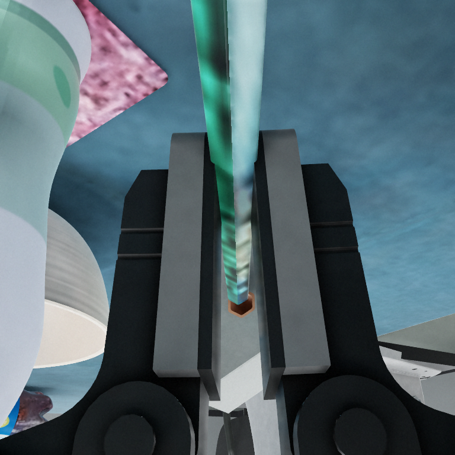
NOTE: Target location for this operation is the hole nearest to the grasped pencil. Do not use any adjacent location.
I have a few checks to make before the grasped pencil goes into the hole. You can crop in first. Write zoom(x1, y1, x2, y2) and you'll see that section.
zoom(200, 230, 300, 330)
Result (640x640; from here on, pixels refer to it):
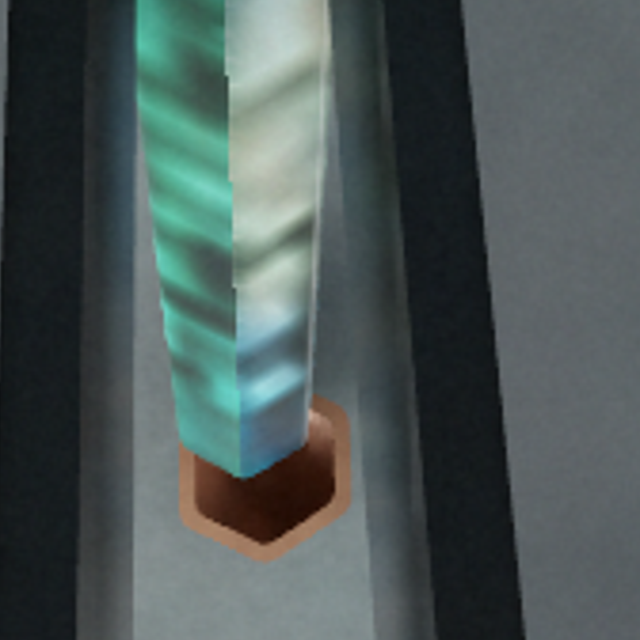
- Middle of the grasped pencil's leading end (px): [243, 409]
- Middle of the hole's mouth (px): [264, 466]
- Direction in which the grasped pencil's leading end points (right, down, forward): [0.03, 0.37, 0.93]
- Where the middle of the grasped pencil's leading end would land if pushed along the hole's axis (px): [259, 430]

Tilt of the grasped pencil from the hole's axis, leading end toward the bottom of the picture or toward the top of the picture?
Up

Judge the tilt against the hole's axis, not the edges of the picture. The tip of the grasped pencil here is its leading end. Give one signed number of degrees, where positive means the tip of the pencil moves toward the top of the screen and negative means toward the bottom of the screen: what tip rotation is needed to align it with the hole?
-7

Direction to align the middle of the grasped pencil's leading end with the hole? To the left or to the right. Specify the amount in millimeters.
0 mm

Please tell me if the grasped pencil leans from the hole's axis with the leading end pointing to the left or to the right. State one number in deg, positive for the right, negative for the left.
-15

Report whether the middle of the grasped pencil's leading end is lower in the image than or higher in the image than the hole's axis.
Higher
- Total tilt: 16°
